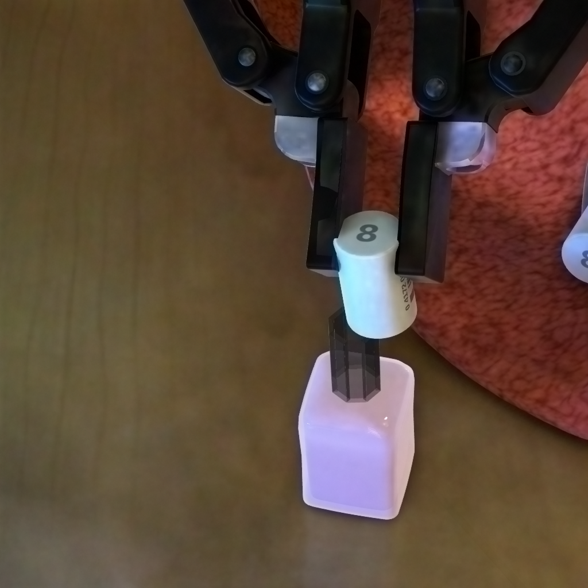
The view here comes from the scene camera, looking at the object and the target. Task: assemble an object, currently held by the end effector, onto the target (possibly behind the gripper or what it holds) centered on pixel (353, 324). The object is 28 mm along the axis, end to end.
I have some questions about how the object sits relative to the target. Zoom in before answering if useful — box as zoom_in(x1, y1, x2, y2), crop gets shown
zoom_in(270, 220, 460, 410)
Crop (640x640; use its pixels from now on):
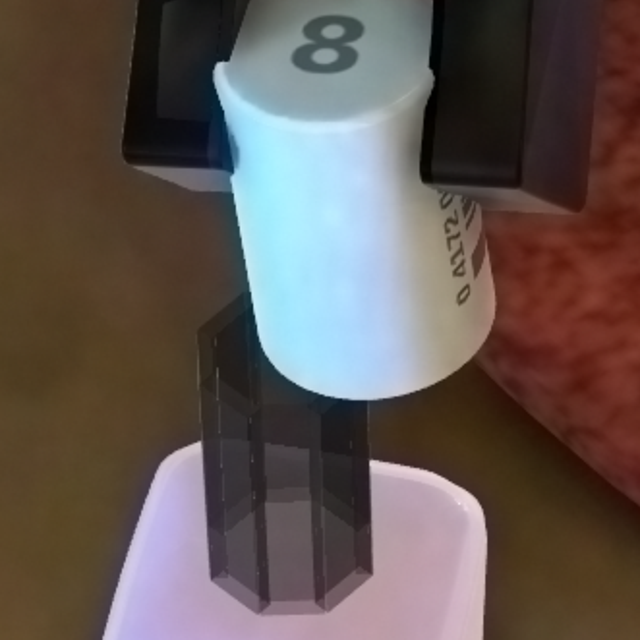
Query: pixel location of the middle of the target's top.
x=282, y=352
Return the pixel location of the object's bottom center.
x=376, y=315
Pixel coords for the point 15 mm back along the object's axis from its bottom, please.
x=351, y=170
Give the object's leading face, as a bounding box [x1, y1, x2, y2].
[258, 231, 495, 401]
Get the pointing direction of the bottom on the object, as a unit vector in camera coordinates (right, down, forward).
[0.15, 0.71, 0.69]
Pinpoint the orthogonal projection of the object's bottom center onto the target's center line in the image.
x=280, y=295
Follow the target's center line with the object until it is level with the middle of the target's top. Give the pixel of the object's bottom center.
x=378, y=372
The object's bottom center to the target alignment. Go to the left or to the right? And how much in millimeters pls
7 mm left
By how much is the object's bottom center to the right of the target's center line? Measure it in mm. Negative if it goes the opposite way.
7
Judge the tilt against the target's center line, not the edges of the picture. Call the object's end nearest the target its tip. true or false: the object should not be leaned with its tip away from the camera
false
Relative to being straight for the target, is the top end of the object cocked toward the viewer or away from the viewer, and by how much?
Away from the viewer, 4°
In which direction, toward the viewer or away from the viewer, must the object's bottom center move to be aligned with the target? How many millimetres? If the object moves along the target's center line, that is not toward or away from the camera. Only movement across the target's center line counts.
2 mm away
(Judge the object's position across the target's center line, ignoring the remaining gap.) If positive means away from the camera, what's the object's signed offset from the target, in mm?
-2 mm
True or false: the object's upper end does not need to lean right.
false
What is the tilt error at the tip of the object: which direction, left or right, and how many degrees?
Right, 6°
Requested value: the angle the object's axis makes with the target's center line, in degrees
8
